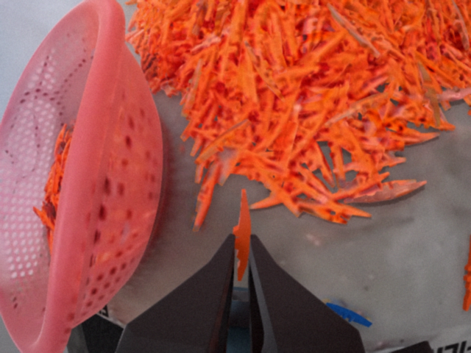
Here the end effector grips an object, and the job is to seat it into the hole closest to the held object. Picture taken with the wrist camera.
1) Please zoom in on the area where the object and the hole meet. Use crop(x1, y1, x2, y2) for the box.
crop(190, 220, 290, 320)
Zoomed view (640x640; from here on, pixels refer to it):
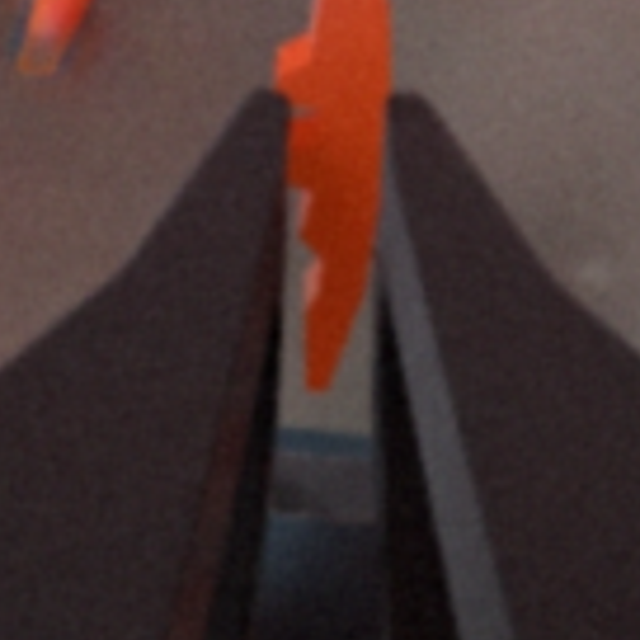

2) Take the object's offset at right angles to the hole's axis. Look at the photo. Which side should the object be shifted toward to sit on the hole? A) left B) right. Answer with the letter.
B

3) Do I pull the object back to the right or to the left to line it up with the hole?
right

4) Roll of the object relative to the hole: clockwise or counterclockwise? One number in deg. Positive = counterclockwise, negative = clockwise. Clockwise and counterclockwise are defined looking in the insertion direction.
+1.0

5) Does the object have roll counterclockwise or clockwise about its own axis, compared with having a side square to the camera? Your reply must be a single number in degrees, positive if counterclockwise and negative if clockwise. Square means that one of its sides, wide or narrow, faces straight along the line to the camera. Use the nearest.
+2.5

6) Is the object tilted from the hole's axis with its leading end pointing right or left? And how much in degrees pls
right, 4.2 degrees

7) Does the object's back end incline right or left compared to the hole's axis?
left
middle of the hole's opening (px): (335, 488)
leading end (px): (318, 372)
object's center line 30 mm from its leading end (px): (341, 47)
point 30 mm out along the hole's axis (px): (388, 200)
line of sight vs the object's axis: 53.3 degrees
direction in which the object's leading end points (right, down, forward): [-0.05, 0.98, 0.22]
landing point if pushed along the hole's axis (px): (298, 484)
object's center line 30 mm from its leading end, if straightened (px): (371, 50)
